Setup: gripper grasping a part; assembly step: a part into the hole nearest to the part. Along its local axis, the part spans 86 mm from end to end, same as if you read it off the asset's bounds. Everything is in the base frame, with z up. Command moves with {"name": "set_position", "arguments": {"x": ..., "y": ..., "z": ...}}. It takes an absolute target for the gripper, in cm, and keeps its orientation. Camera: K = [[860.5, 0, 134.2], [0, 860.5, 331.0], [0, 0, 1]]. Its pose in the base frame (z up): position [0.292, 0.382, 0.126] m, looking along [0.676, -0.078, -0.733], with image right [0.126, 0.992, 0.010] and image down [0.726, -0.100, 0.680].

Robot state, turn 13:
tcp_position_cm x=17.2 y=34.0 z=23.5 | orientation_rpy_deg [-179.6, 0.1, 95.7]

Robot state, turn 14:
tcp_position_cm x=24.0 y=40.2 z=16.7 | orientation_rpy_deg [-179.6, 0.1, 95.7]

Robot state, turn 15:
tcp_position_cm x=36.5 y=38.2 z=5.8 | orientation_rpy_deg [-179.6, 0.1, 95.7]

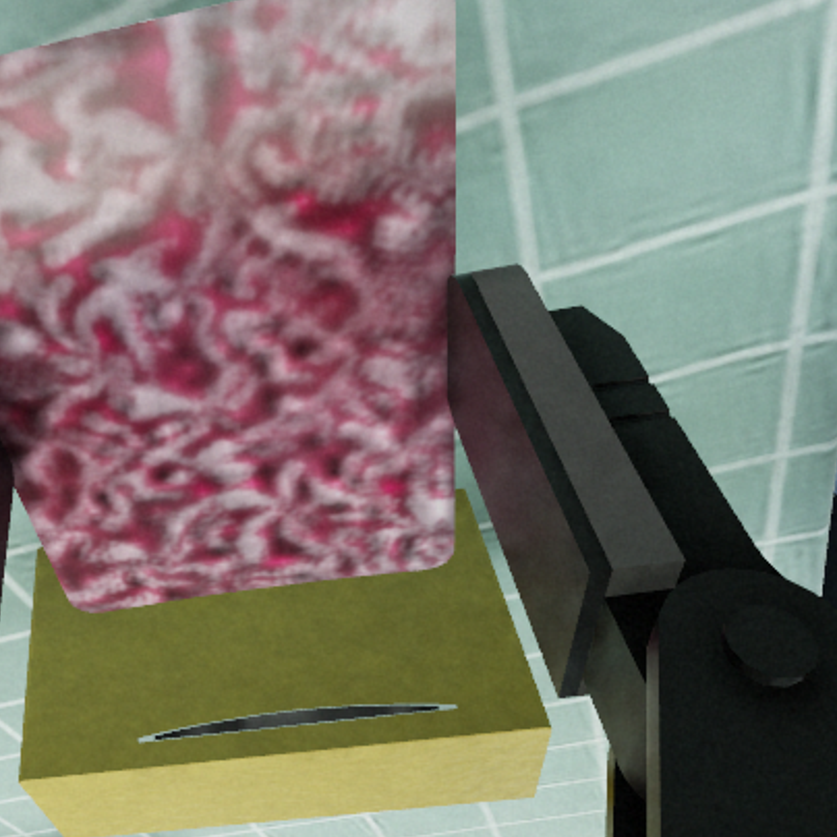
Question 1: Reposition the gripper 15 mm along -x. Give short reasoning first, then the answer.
Now at x=36.5 y=38.2 z=5.8
Move by x=-1.5 y=0.0 z=0.0
x: 36.5 - 1.5 = 35.0
y: 38.2 + 0.0 = 38.2
z: 5.8 + 0.0 = 5.8
Answer: {"name": "set_position", "arguments": {"x": 35.0, "y": 38.2, "z": 5.8}}
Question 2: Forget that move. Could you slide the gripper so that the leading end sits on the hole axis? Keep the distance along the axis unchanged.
{"name": "set_position", "arguments": {"x": 36.5, "y": 38.2, "z": 5.0}}
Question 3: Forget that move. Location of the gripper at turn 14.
x=24.0 y=40.2 z=16.7
